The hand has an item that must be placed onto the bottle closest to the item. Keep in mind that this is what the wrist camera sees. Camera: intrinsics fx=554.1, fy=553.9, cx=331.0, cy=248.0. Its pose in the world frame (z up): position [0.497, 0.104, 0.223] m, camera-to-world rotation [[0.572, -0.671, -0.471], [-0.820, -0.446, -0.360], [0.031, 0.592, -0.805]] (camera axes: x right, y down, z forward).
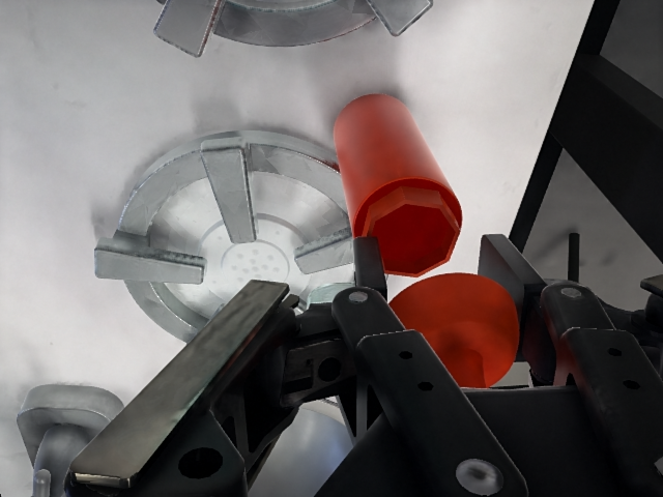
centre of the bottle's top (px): [411, 240]
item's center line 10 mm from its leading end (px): [454, 354]
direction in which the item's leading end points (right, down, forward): [-0.03, -0.60, 0.80]
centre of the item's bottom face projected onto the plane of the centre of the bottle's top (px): [425, 249]
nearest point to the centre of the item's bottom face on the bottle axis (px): [429, 314]
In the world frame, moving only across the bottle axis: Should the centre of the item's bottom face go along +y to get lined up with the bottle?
yes
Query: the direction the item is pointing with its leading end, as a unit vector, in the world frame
[0.01, 0.01, -1.00]
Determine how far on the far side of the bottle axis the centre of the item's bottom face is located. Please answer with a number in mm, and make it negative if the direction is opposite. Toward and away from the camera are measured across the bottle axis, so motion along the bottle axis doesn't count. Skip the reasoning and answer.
4.7
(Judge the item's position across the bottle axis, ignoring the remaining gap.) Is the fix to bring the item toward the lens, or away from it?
Toward the lens, 4.7 mm.
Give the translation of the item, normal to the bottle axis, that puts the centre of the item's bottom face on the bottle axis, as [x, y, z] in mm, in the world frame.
[0.3, 5.8, 0.0]
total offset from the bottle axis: 5.8 mm
